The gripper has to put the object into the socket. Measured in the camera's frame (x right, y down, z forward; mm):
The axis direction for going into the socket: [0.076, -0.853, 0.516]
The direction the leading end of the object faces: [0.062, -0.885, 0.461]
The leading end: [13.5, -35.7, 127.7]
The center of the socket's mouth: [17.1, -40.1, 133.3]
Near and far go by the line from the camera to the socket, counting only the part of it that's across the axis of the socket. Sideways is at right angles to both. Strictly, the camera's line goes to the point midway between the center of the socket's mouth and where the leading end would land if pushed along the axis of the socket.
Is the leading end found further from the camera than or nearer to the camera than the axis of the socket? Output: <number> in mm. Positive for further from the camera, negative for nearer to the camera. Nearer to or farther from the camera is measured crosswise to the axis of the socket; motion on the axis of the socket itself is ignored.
-2.7

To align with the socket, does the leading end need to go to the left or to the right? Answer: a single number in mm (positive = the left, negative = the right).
-2.8

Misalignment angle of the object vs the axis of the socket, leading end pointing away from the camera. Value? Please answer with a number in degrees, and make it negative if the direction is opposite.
-3.7

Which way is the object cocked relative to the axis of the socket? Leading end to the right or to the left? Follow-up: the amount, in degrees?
0.5 degrees left
